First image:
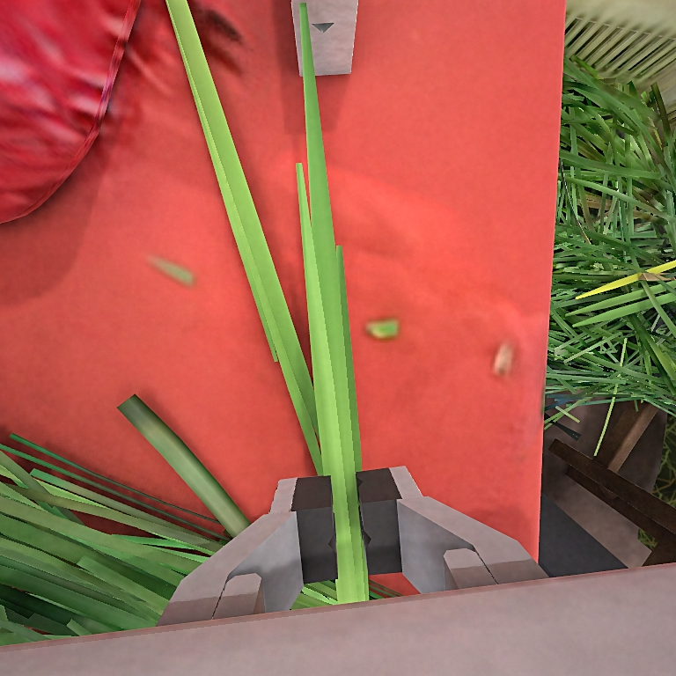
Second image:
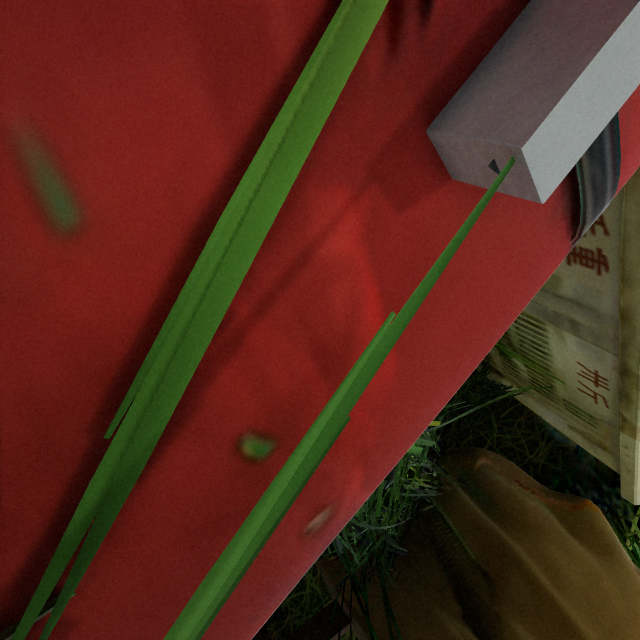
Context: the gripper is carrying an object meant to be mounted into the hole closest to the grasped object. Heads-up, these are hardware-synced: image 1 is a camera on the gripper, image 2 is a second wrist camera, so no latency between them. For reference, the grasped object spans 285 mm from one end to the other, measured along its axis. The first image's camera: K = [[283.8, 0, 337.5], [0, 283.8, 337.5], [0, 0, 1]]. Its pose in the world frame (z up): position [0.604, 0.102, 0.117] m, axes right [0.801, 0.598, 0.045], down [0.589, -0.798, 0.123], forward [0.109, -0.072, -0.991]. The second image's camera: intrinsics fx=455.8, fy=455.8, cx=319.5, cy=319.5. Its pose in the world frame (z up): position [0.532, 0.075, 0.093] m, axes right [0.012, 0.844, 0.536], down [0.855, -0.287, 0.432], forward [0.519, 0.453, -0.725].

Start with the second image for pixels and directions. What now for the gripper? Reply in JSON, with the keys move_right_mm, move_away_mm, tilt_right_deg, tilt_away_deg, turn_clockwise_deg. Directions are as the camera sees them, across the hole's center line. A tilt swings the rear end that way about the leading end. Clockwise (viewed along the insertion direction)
{"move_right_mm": -2.2, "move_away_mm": 9.1, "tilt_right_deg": -3, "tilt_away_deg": 3, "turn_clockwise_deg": 0}
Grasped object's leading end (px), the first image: (302, 3)
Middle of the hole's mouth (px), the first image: (323, 28)
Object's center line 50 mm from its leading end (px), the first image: (318, 195)
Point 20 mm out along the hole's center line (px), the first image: (329, 103)
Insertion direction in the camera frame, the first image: [-0.08, -0.99, -0.13]
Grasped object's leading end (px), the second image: (513, 158)
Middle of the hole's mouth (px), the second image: (493, 167)
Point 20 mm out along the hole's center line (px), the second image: (438, 235)
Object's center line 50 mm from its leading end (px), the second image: (376, 353)
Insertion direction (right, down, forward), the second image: [0.62, -0.78, 0.00]
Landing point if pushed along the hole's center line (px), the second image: (514, 156)
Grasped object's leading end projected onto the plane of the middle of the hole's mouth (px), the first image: (302, 1)
